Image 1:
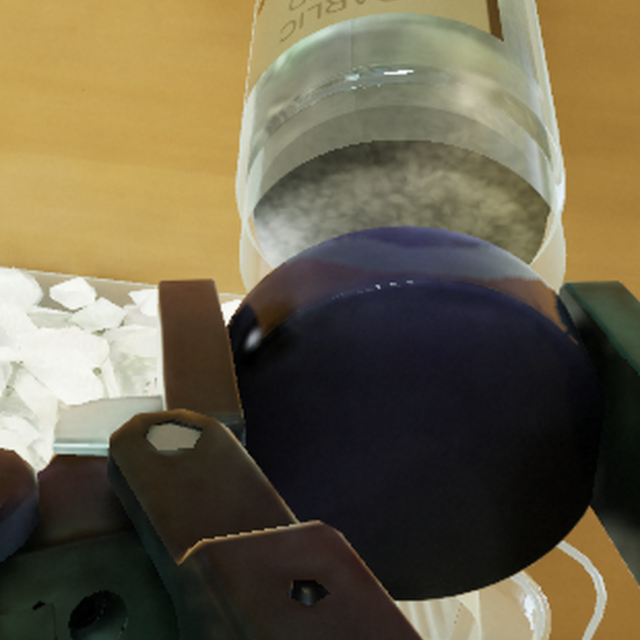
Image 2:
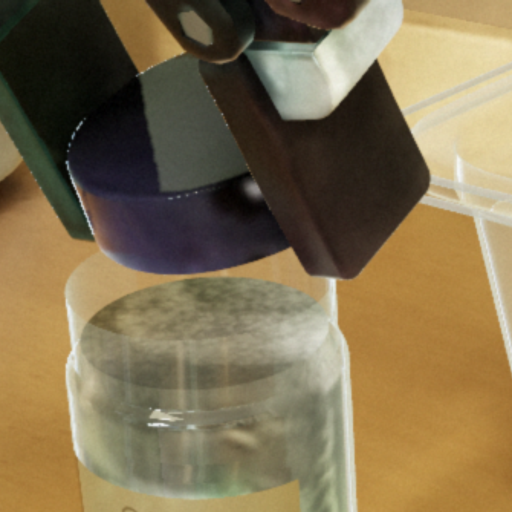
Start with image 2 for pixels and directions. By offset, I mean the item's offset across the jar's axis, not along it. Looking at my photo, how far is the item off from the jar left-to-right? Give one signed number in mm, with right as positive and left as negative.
+7 mm
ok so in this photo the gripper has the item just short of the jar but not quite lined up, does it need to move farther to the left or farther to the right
farther to the left
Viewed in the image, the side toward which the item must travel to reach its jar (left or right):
Left
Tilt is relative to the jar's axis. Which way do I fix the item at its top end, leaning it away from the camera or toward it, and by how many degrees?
Away from the camera, 7°
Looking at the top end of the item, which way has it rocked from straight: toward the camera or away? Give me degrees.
Toward the camera, 7°
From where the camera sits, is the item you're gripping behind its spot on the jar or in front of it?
Behind
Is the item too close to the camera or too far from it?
Too far
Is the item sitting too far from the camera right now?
Yes
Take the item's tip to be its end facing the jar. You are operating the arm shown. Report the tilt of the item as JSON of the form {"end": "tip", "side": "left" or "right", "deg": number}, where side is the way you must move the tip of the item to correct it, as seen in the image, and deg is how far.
{"end": "tip", "side": "left", "deg": 13}
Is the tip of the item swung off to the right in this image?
Yes.
